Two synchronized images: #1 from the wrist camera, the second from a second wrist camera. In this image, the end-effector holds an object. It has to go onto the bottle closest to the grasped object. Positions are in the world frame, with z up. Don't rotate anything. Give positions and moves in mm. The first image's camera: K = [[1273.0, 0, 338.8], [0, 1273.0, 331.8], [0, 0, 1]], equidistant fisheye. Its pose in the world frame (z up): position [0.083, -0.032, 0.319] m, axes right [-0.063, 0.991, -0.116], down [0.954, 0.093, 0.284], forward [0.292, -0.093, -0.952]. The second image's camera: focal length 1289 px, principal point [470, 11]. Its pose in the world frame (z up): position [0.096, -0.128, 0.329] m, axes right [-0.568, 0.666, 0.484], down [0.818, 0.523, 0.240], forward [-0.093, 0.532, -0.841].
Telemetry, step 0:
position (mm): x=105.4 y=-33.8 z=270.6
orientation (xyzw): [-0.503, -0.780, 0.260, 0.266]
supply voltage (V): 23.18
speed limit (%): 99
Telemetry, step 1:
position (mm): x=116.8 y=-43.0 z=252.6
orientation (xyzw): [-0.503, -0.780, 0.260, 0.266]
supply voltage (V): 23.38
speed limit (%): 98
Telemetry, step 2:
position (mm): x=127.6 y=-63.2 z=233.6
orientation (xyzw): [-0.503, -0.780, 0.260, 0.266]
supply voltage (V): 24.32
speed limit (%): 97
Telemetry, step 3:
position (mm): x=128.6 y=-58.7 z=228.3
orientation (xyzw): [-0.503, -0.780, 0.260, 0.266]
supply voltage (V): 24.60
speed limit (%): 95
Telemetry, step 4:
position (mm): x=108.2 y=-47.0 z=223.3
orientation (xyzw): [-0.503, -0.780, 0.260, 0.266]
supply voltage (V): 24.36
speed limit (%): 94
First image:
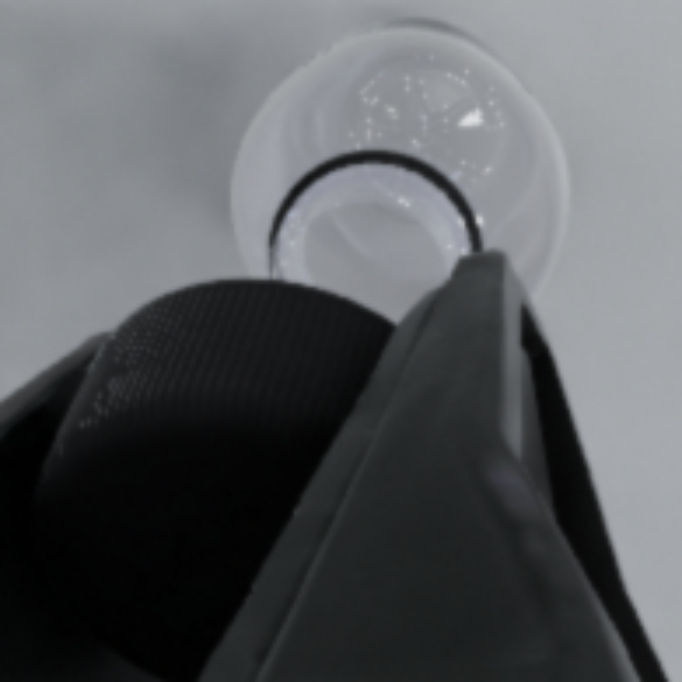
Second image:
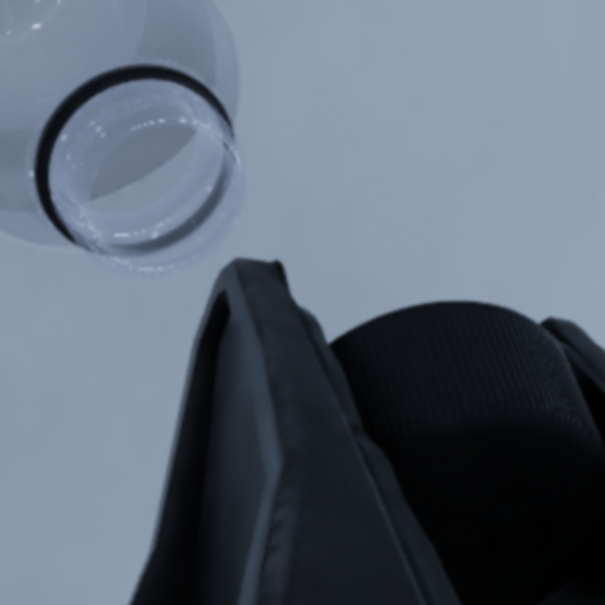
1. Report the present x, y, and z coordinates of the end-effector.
x=108.2 y=-47.0 z=223.3
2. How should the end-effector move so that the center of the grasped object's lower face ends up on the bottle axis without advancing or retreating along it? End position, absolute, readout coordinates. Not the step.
x=114.6 y=-46.9 z=223.3
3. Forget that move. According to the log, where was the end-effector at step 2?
x=127.6 y=-63.2 z=233.6
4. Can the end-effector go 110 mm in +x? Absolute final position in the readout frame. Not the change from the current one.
x=218.2 y=-47.0 z=223.3
